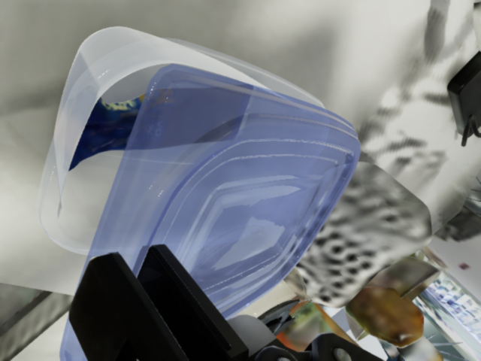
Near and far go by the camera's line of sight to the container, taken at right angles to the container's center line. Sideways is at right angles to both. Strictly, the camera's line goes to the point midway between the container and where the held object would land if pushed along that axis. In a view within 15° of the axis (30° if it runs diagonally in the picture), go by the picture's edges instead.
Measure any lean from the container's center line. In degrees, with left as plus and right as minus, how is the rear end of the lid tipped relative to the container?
-12.6°
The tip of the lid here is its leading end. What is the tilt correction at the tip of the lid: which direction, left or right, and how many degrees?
Right, 12.6°
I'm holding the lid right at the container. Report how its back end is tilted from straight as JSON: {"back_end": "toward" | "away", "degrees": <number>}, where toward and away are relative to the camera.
{"back_end": "away", "degrees": 4.9}
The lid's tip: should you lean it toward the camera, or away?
away
